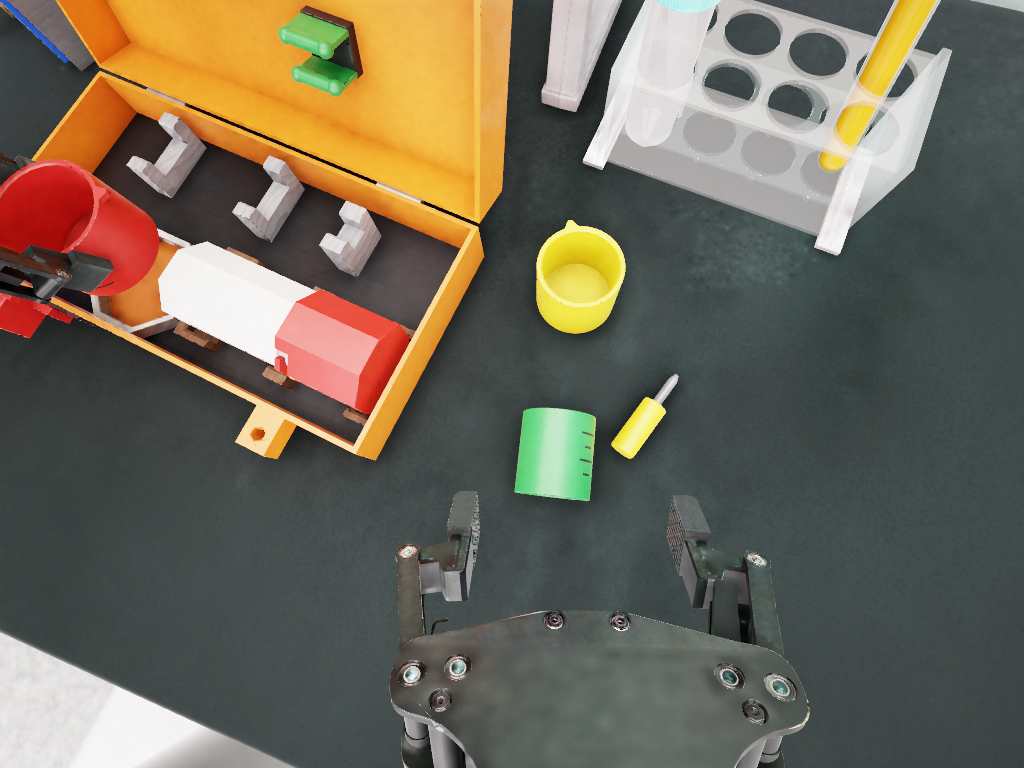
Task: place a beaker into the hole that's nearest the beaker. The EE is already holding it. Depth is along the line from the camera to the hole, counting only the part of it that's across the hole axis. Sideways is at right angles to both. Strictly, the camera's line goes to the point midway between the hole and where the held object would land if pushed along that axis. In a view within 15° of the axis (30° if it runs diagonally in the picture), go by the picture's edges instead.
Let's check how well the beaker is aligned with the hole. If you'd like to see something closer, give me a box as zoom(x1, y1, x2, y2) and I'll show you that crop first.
zoom(0, 130, 290, 420)
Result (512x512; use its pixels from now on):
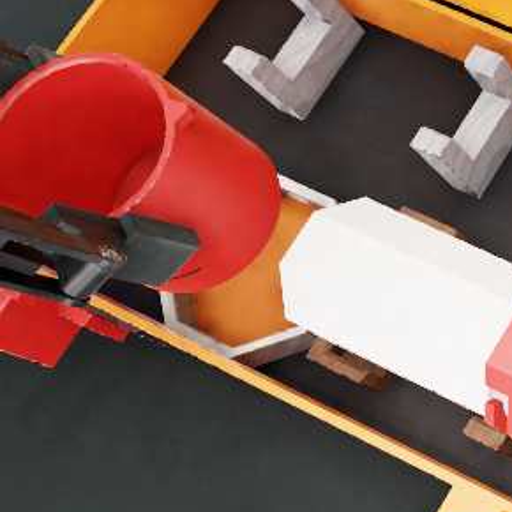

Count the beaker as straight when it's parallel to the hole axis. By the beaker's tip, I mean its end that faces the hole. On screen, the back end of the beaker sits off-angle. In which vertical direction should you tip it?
Up

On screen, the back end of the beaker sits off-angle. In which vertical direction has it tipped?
Down

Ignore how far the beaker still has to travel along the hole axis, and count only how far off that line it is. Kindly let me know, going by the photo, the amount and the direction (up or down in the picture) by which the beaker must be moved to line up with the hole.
Down, 5 mm

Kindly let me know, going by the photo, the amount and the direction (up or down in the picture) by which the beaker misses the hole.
Up, 5 mm

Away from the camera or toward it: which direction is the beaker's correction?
Away from the camera.

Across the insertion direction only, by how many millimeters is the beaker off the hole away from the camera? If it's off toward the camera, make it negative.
-3 mm
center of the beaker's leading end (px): [196, 211]
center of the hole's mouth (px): [250, 262]
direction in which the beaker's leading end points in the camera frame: [0.04, 0.20, 0.98]
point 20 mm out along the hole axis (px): [205, 236]
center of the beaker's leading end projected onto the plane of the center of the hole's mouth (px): [266, 254]
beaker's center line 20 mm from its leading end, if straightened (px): [143, 178]
